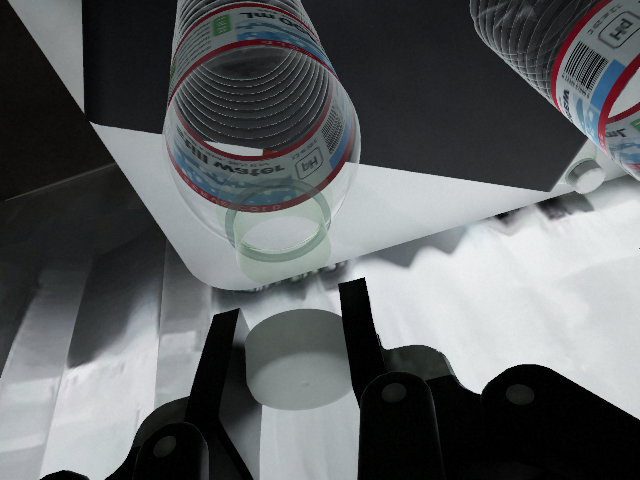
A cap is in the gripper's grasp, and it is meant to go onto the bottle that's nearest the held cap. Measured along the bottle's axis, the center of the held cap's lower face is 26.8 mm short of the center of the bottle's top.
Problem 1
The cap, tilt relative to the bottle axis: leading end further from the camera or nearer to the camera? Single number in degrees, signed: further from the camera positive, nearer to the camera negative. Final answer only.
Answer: 0
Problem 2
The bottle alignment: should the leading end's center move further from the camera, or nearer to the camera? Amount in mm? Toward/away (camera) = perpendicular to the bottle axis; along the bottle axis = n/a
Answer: 16.6 mm nearer
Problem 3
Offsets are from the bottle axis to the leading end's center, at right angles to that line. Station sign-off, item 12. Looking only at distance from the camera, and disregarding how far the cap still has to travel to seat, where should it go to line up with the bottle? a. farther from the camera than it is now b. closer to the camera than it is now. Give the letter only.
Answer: b
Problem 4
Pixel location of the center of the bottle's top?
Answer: [279, 225]
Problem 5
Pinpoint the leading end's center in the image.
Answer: [300, 344]
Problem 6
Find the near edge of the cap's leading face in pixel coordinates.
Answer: [293, 309]
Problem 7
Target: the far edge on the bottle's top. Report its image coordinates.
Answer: [285, 262]
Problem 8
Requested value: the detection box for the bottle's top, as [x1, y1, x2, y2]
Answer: [224, 181, 331, 263]
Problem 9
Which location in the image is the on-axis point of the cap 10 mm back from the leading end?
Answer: [304, 379]
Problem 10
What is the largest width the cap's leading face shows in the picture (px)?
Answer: 111
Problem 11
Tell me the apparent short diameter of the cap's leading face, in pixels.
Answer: 65
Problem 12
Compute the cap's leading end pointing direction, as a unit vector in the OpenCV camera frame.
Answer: [-0.13, -0.68, 0.73]
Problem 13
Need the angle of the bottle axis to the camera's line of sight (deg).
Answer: 41
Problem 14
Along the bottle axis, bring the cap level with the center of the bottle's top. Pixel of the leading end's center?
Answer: [286, 267]
